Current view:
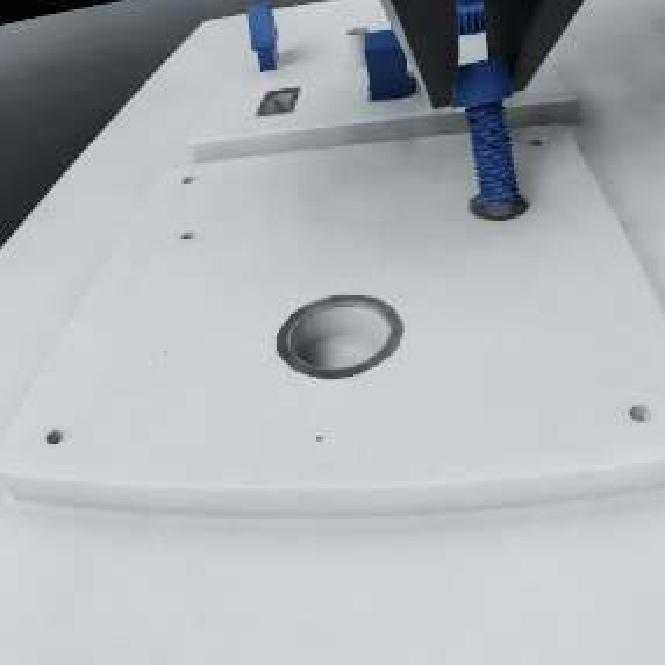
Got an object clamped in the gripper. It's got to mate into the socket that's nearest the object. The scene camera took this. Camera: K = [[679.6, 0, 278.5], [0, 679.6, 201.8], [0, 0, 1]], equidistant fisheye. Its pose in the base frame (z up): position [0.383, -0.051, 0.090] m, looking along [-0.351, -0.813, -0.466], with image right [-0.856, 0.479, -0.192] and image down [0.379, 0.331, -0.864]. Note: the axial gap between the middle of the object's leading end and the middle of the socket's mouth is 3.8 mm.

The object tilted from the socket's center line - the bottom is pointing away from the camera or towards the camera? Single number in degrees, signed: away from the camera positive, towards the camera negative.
-17
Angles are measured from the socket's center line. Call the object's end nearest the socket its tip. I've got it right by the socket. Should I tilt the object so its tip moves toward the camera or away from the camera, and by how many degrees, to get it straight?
Tip away from the camera, 17°
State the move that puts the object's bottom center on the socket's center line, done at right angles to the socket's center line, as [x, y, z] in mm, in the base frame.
[-2.9, -3.6, 0.0]
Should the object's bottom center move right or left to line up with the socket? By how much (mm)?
0 mm
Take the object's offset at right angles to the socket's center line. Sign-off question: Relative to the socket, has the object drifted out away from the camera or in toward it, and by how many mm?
In toward the camera, 5 mm
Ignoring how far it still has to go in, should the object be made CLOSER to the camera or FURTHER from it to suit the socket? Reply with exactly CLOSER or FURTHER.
FURTHER
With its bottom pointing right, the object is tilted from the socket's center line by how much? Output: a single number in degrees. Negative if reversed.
7
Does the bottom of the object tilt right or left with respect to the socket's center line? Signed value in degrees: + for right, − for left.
7
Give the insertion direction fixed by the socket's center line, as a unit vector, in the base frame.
[0.00, 0.00, -1.00]
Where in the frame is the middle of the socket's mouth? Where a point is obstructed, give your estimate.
[498, 205]
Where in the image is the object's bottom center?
[500, 200]
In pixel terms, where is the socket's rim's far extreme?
[497, 194]
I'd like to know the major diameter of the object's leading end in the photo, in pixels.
40 px
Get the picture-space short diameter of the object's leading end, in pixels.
9 px
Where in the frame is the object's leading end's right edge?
[519, 196]
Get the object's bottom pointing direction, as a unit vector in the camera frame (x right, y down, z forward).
[0.23, 0.96, 0.16]
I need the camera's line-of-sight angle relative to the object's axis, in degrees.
77 degrees
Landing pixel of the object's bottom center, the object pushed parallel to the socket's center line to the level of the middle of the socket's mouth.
[500, 216]
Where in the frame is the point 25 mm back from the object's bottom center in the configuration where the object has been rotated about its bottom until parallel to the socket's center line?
[493, 84]
